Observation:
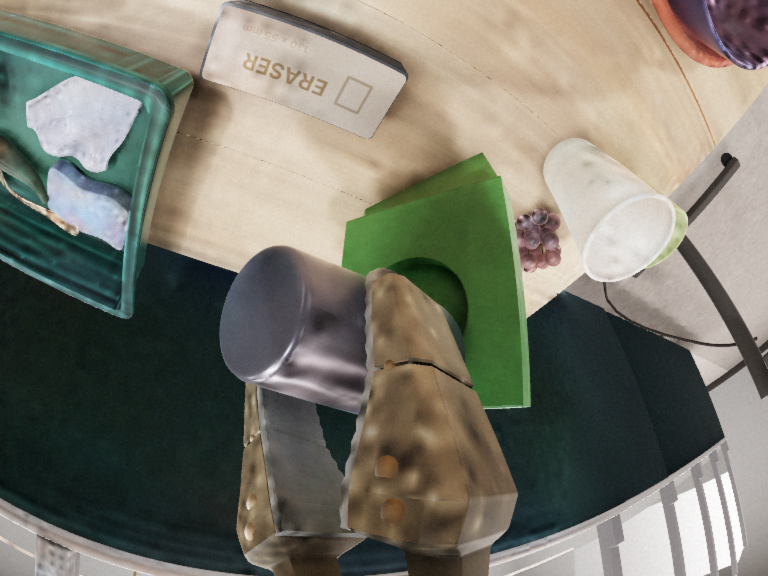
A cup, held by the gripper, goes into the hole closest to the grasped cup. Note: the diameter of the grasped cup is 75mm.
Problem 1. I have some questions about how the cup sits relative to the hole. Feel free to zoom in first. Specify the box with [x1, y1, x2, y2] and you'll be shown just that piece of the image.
[220, 180, 550, 510]
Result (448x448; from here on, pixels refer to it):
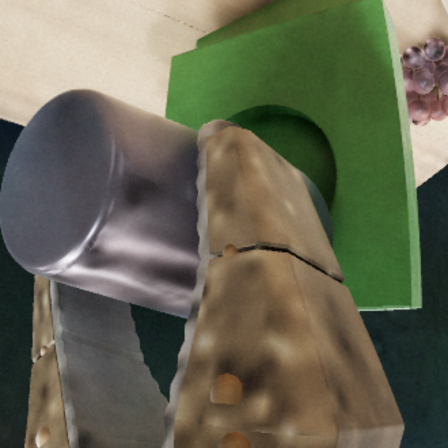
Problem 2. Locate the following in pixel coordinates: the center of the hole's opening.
[253, 184]
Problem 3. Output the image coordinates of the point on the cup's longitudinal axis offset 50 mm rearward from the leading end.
[175, 221]
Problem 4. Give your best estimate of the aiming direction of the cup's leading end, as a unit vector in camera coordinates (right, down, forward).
[0.53, 0.32, 0.78]
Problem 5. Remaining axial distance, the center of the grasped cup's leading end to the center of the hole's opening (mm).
1 mm
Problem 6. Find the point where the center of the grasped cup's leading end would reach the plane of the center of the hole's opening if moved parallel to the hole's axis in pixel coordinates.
[249, 244]
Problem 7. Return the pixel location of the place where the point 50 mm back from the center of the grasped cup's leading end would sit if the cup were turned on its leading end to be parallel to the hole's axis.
[174, 219]
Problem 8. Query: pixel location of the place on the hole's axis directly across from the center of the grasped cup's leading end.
[252, 184]
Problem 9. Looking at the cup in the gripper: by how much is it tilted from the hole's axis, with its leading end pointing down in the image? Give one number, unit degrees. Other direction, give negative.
-0.3
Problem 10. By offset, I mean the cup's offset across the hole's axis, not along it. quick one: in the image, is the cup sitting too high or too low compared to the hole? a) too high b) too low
b
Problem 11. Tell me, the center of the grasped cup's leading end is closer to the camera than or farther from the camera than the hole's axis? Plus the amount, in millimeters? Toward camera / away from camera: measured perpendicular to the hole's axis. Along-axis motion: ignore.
Closer, 10 mm
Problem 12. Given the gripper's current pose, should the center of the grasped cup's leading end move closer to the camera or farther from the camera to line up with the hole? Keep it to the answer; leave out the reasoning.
Farther
